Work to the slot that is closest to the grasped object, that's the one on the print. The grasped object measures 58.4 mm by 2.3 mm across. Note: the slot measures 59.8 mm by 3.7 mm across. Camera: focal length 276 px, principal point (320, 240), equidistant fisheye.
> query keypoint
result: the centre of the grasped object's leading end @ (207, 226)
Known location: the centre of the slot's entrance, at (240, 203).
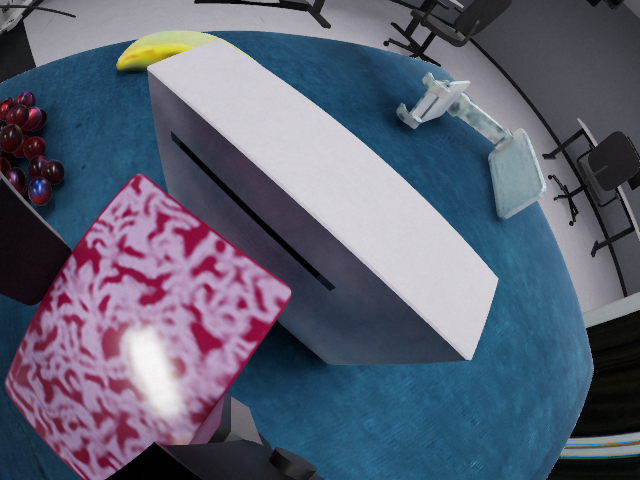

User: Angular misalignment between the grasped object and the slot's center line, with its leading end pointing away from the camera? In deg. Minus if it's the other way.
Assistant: -5

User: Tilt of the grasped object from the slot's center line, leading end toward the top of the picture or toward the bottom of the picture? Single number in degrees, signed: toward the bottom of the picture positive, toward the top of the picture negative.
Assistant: -10

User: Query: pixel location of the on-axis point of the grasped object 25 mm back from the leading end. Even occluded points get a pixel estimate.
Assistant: (149, 300)

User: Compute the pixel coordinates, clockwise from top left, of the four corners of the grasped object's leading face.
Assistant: (140, 170), (294, 289), (293, 290), (142, 174)

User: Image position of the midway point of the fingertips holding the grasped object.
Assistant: (111, 351)

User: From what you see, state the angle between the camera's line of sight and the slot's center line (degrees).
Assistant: 66

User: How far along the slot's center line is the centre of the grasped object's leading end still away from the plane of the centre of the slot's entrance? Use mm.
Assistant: 11.8 mm

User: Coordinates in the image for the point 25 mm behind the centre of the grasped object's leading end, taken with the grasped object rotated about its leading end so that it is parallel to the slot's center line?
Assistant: (136, 288)

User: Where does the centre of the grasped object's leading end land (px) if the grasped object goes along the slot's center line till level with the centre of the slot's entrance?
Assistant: (238, 200)
